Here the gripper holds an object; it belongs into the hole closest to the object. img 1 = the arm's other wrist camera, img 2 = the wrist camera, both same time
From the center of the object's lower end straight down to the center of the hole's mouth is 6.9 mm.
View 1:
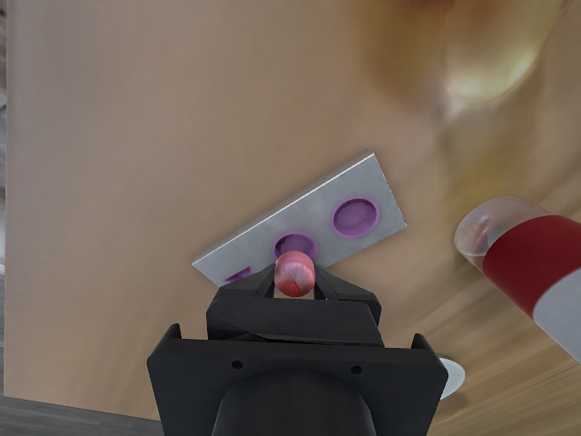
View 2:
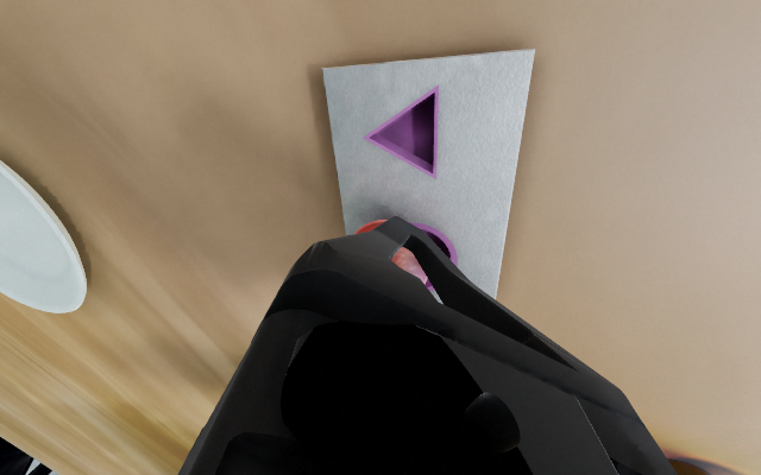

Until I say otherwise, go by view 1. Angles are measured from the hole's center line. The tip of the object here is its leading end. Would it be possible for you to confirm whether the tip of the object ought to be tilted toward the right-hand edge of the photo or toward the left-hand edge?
It ought to be tilted toward the left-hand edge.
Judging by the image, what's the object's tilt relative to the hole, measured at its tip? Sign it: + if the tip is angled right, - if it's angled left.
3.1°
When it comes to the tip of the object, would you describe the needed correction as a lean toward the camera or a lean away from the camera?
Toward
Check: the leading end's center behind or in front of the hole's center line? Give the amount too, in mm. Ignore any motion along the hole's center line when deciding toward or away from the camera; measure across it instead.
13.4 mm behind
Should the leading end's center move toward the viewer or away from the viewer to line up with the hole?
toward
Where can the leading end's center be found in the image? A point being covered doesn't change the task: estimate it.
(294, 268)
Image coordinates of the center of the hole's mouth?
(294, 250)
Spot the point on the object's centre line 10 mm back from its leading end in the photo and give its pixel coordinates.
(294, 275)
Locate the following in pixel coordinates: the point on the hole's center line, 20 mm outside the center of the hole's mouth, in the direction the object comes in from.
(296, 267)
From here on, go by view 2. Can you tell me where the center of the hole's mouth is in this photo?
(413, 259)
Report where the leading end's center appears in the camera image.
(385, 251)
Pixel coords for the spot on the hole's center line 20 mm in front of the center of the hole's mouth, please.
(406, 287)
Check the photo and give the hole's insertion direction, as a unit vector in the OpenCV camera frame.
[0.23, -0.48, 0.85]
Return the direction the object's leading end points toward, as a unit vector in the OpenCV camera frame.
[0.00, -0.53, 0.85]
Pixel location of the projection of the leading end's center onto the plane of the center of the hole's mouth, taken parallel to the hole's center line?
(389, 243)
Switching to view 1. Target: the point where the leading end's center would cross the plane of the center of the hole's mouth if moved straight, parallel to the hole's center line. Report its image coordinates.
(294, 263)
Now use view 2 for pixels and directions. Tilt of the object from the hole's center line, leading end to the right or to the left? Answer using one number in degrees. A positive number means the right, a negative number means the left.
-13.7
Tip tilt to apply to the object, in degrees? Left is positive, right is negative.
-13.7°
